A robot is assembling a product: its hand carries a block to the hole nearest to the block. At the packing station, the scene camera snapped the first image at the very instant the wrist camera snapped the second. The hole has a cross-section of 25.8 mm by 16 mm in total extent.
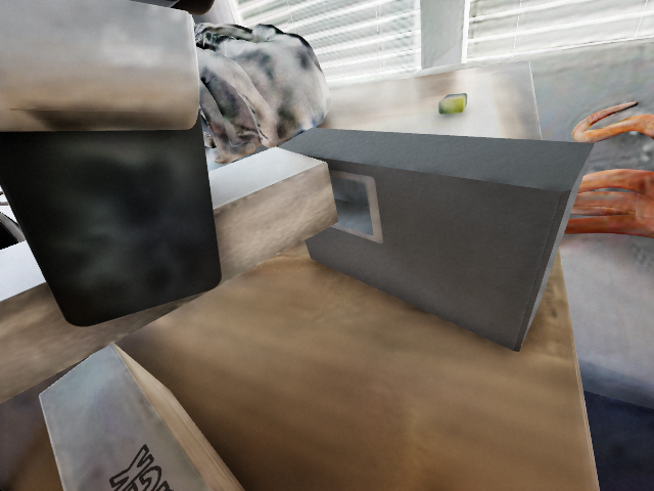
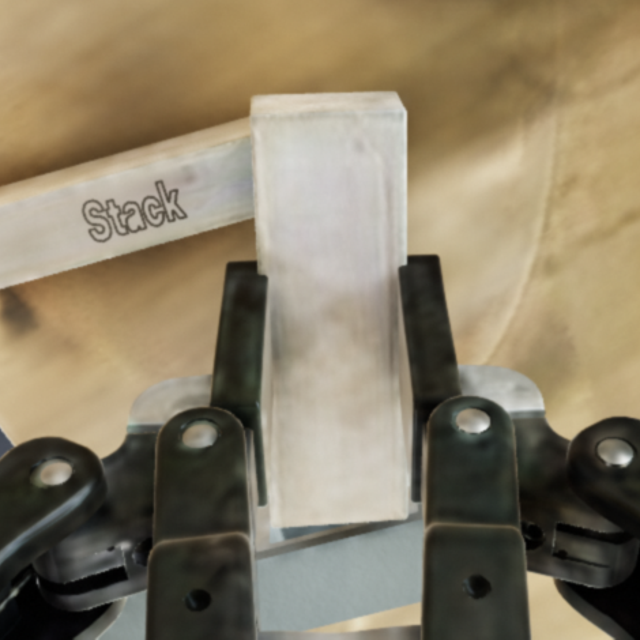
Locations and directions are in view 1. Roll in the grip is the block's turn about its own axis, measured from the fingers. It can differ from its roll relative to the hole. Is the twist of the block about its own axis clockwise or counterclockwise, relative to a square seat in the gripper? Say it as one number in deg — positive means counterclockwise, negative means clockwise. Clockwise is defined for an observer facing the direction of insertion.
+3

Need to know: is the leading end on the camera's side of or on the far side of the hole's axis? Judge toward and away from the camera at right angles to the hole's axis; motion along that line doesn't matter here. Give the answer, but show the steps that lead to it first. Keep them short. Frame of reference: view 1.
View 1: leading end at (306, 181), hole at (331, 201)
View 2: leading end at (337, 502), hole at (335, 506)
Let g be the gap along the axis, d the offset away from view 1's camera, and s the offset downward in view 1
s ≈ -7.9 mm
In view 1 it looks 2.0 mm out along the axis: 0.81 g + 0.58 d + 0.03 s = 2.0
In view 2 it looks 0.6 mm across the axis (right is positive): 0.89 d - 0.46 s = 0.6
Solving: g = 5.2 mm, d = -3.4 mm
=> Camera's side

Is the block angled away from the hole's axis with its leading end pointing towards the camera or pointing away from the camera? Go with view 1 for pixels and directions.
Towards

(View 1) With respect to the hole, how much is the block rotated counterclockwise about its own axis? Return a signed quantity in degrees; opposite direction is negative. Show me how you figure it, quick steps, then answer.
Across its leading end, its midline runs from (298, 152) to (312, 207)
Matched to the hole, that would run from (299, 152) to (312, 207)
So it's rolled about 2° counterclockwise
=> +2
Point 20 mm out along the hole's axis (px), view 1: (277, 243)
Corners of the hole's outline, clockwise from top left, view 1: (291, 168), (365, 182), (373, 236), (306, 214)
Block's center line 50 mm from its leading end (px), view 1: (82, 281)
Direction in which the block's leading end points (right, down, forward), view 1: [0.80, -0.45, 0.38]
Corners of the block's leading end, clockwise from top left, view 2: (270, 485), (399, 477), (408, 520), (271, 529)
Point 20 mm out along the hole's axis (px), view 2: (309, 414)
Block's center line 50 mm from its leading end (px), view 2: (330, 248)
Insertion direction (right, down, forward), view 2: [0.23, 0.93, 0.28]
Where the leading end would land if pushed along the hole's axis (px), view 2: (344, 526)
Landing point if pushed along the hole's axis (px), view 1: (319, 171)

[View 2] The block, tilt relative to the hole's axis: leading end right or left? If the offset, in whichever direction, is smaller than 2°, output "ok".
Left

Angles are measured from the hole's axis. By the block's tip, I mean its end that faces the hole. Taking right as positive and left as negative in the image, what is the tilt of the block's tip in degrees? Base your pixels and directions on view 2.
-12°
